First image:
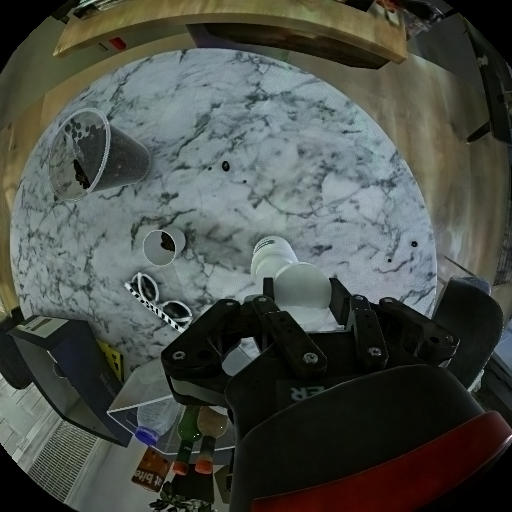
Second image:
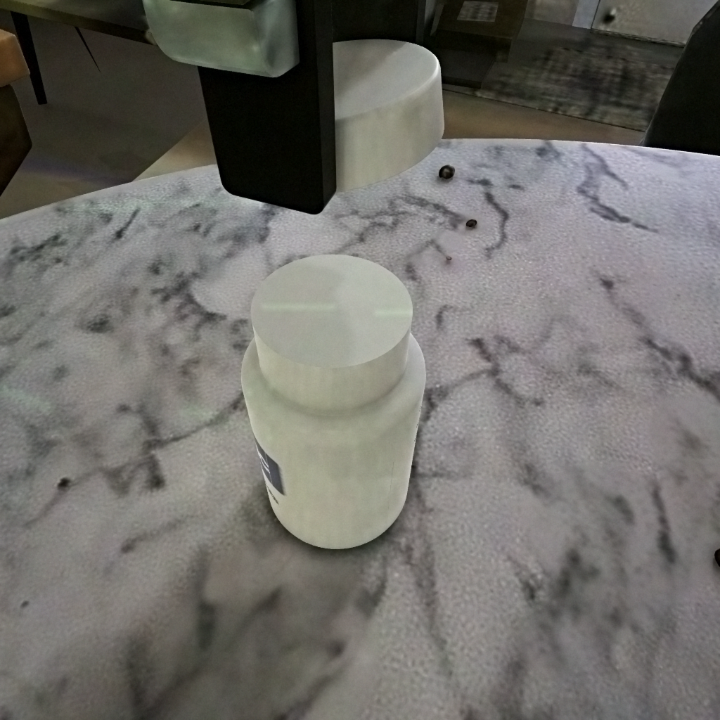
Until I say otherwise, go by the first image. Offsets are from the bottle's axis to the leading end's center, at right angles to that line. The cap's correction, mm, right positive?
-16.3 mm
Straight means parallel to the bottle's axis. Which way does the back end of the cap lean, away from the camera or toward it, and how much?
Toward the camera, 9.8 degrees.
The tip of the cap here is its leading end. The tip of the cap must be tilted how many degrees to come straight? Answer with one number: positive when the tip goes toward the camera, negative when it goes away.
+9.8°
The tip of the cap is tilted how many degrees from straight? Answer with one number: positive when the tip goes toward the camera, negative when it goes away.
-9.8°
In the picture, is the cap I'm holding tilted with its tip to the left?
Yes
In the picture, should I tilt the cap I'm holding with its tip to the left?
No
